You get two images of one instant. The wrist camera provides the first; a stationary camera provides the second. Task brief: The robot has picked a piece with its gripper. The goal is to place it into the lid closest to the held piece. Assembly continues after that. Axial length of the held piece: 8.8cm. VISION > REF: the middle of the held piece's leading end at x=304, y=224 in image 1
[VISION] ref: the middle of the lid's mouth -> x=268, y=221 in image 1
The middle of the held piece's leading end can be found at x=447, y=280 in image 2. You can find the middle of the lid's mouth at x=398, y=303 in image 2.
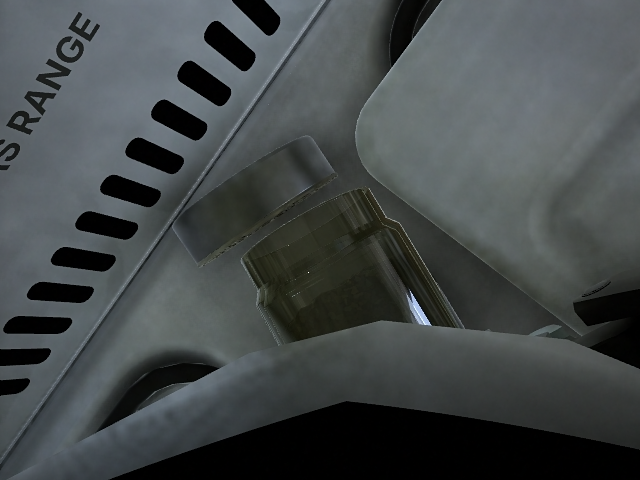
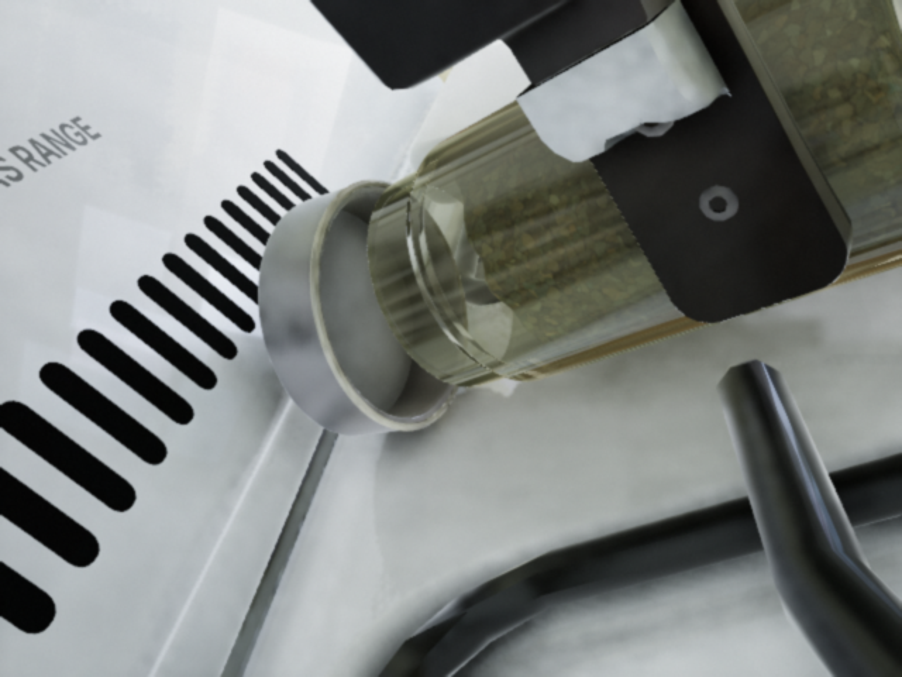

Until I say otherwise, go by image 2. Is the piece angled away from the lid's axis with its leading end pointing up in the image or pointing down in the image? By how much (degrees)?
down, 8°
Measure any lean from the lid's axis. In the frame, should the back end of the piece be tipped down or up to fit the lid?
down
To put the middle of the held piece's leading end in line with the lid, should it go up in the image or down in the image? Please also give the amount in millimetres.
down, 2.1 mm
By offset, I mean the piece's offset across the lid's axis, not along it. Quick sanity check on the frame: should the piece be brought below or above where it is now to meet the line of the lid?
Below
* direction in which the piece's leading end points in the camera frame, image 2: [-0.73, 0.28, 0.62]
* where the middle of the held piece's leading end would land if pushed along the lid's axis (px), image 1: x=291, y=205
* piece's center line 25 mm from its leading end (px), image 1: x=351, y=303
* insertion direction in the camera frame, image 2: [-0.83, 0.16, 0.53]
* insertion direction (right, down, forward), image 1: [-0.56, -0.83, -0.05]
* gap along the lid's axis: 6.4 mm
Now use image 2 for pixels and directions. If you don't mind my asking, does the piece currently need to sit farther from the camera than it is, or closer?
closer
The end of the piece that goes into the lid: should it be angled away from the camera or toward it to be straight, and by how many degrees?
Toward the camera, 6°
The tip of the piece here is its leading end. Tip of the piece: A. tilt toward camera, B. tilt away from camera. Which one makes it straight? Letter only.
A
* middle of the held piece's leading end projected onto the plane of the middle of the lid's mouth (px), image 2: x=418, y=287
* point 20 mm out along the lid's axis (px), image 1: x=309, y=281
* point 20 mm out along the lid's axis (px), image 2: x=494, y=282
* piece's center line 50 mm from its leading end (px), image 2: x=693, y=174
